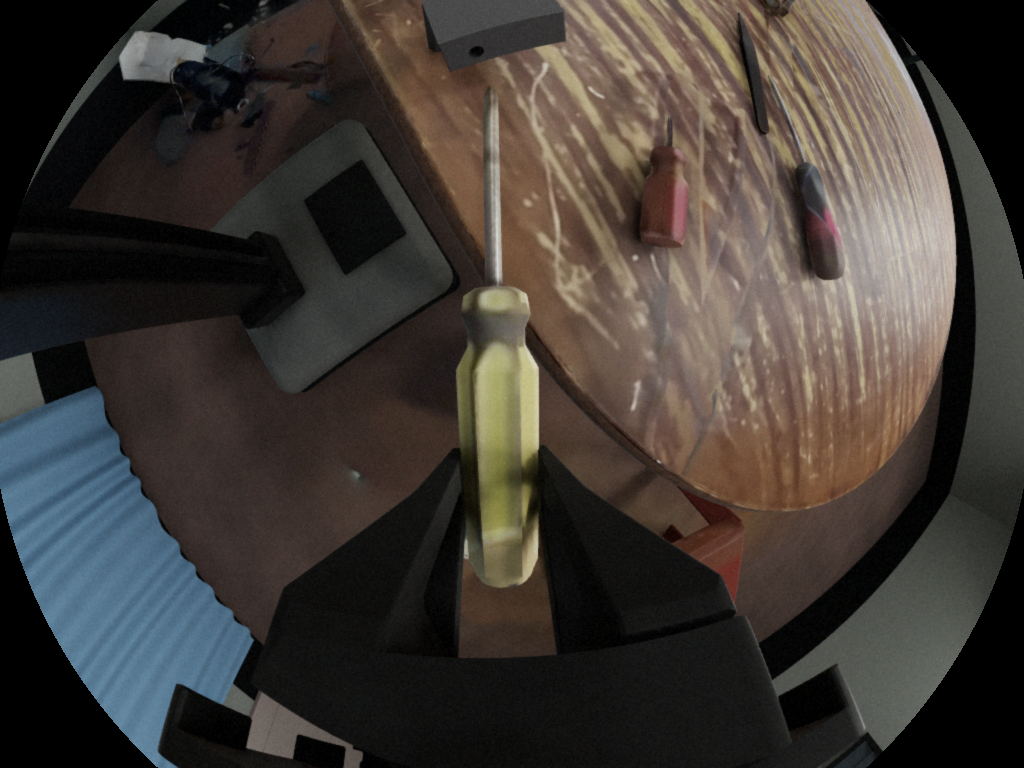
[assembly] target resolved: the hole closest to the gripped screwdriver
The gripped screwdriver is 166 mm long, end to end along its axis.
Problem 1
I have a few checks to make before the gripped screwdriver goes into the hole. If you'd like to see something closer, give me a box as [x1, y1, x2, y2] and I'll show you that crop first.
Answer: [430, 10, 570, 150]
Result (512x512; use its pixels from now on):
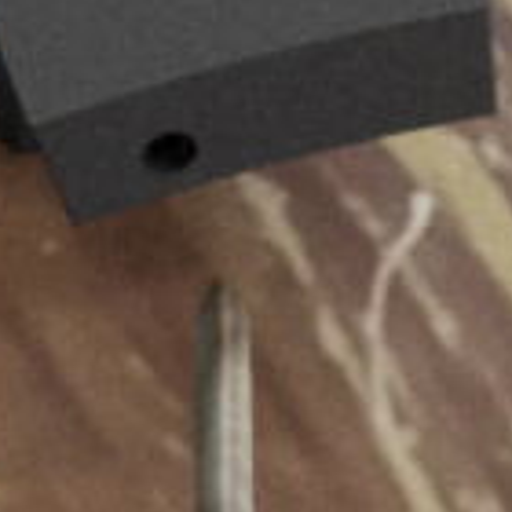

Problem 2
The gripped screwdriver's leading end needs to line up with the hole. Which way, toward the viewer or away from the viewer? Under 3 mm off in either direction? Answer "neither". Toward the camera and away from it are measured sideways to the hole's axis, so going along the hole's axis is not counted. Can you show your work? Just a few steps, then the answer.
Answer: Leading end at (221, 279), hole at (169, 153)
Gap along the axis ≈ 25.8 mm
Pushed straight in, it lands at (155, 141)
Its miss has a component of 16.3 px toward the viewer
Scale that way ≈ 7.18 px/mm
Offset = 16.3 / 7.18 = 2.3 mm
Final answer: neither

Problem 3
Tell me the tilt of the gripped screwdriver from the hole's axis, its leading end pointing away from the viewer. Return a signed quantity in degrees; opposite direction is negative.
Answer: -8

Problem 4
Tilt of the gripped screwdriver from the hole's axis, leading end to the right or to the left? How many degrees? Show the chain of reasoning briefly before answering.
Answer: Leading end at (221, 279)
20 mm back along its center line: (221, 455)
If it were straight, that would be at (283, 420)
The difference has a component of 71.3 px to the left
At about 12.08 px/mm, that's 71.3 / 12.08 = 5.9 mm
Its rear end leans asin(5.9 / 20) = 17° that way, so its leading end points to the right
Final answer: 17° right

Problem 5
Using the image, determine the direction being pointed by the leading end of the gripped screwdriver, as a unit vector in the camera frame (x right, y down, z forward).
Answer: [-0.02, -0.99, -0.17]

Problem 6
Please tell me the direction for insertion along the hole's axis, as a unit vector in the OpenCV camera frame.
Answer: [-0.28, -0.96, 0.04]
